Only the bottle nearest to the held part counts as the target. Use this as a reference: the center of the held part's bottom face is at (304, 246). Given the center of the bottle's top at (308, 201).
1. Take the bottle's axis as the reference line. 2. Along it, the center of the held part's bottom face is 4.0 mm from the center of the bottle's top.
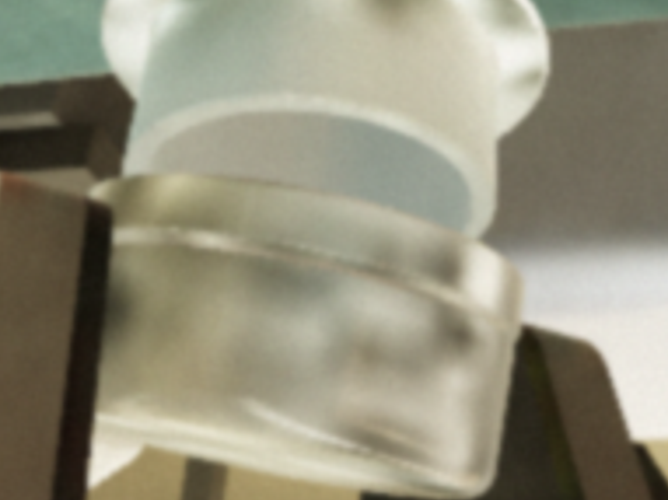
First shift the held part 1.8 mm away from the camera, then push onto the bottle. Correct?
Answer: No. Tilt the held part's rear end 6 deg right and 12 deg towards the camera, pivoting on its leading end. Then make that move, and slide it straight on.
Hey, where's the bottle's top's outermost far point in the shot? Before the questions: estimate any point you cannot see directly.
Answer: (300, 279)
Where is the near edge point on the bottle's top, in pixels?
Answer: (318, 103)
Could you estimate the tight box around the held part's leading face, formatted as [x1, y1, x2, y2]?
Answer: [86, 171, 525, 305]
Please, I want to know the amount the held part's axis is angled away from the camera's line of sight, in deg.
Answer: 77 deg
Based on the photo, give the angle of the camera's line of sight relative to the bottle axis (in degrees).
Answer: 63 deg
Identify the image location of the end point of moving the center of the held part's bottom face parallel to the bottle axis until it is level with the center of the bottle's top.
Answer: (310, 188)
